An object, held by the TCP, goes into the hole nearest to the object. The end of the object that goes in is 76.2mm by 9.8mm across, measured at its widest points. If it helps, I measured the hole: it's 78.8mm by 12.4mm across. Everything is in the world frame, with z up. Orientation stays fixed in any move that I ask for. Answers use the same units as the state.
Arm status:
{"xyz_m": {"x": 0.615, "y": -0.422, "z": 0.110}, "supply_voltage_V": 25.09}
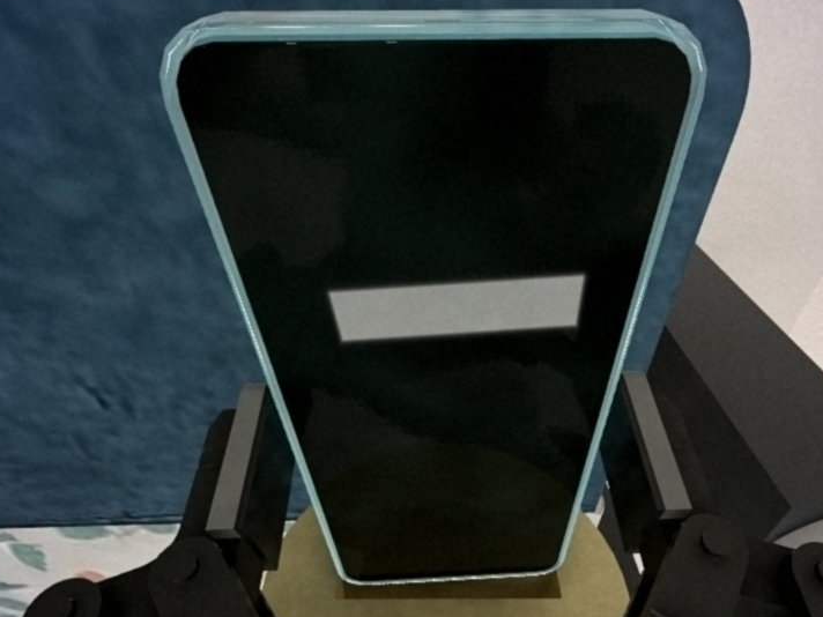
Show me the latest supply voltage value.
25.09 V

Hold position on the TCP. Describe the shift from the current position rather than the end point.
{"x": 0.000, "y": 0.000, "z": 0.000}
